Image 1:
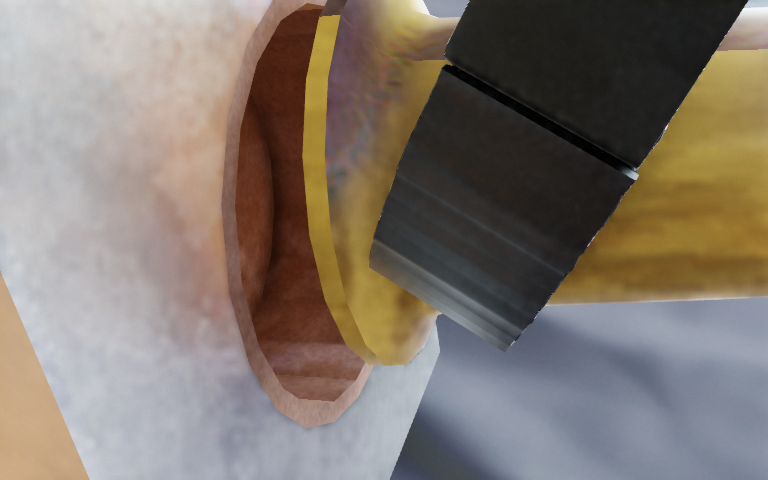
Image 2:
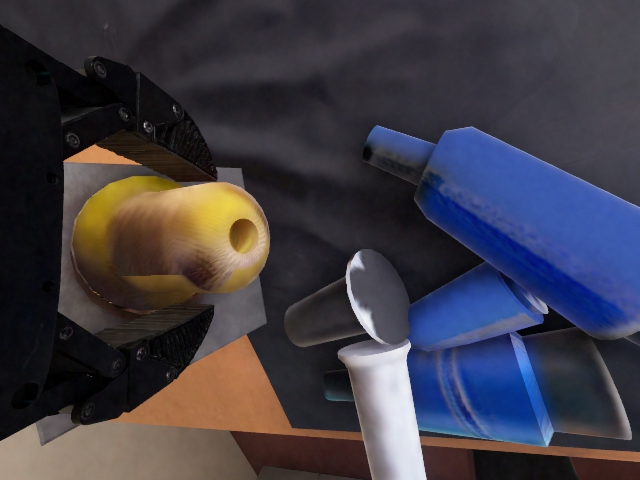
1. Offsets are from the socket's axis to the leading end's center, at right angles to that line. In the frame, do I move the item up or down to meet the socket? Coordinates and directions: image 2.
down

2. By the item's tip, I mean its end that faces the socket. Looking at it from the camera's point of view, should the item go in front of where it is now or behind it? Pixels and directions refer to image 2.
behind

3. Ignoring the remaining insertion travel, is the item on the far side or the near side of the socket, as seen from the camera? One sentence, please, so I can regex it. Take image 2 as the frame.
It is on the near side.
